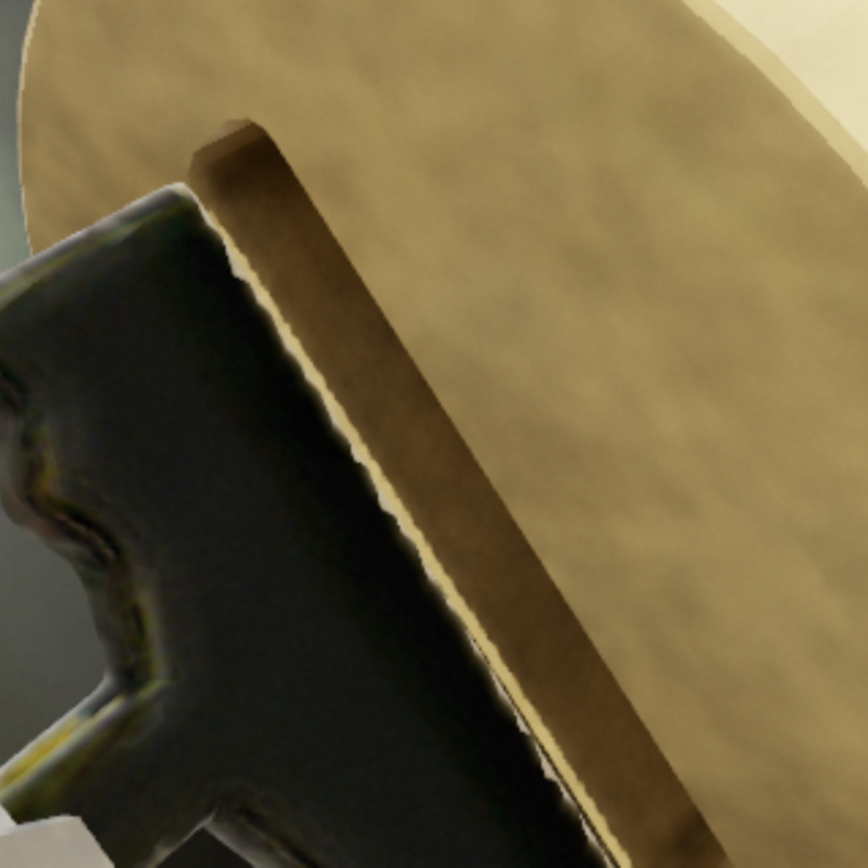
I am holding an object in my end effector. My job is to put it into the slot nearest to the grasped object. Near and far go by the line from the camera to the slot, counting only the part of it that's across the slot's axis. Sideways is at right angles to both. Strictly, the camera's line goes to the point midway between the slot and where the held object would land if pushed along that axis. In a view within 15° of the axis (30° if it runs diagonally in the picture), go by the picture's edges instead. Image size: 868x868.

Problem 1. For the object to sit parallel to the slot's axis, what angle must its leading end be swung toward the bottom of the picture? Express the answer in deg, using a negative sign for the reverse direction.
1
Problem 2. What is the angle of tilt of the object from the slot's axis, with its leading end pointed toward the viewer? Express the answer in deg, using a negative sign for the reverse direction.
5
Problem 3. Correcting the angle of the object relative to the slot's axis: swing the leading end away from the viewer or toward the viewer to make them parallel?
away
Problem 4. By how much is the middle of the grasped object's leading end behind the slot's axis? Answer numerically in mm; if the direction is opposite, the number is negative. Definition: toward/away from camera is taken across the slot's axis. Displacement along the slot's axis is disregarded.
3
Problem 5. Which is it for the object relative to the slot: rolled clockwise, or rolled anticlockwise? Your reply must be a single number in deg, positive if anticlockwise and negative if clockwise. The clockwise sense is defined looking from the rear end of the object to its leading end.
-6
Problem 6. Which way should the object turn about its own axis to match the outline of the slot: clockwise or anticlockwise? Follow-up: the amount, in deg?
anticlockwise, 6°
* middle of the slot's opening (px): [459, 527]
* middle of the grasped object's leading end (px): [411, 571]
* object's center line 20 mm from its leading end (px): [244, 705]
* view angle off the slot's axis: 59°
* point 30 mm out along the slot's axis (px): [210, 716]
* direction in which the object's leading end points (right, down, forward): [0.67, -0.50, 0.54]
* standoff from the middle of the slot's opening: 5 mm
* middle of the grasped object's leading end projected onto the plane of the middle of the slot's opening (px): [451, 541]
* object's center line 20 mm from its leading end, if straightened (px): [247, 697]
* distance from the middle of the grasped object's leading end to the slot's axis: 3 mm
